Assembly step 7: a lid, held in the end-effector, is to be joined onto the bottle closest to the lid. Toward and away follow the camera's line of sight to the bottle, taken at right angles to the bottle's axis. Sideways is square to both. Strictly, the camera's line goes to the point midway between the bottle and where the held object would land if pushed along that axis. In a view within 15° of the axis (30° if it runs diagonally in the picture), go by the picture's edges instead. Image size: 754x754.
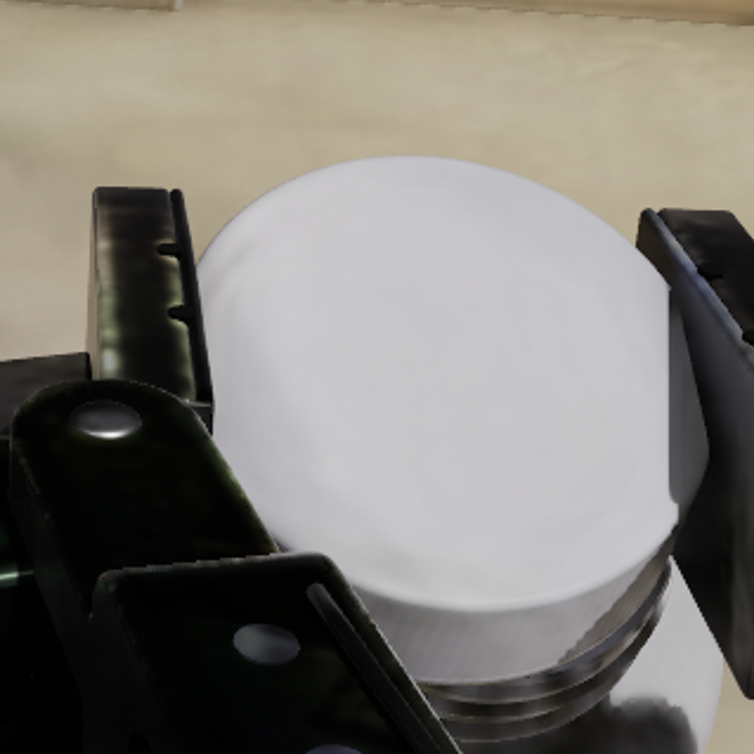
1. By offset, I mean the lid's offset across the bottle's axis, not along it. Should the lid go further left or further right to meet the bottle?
right

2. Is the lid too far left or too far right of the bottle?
left

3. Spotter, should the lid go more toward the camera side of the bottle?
No

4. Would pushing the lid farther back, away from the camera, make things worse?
No

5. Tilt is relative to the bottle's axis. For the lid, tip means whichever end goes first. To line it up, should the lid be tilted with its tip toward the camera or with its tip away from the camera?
Tilt it 5° with its tip away from the camera.

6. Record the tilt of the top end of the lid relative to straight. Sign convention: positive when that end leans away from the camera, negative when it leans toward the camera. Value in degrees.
5°

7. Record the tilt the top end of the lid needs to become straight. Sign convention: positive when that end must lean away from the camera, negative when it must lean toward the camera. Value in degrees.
-5°
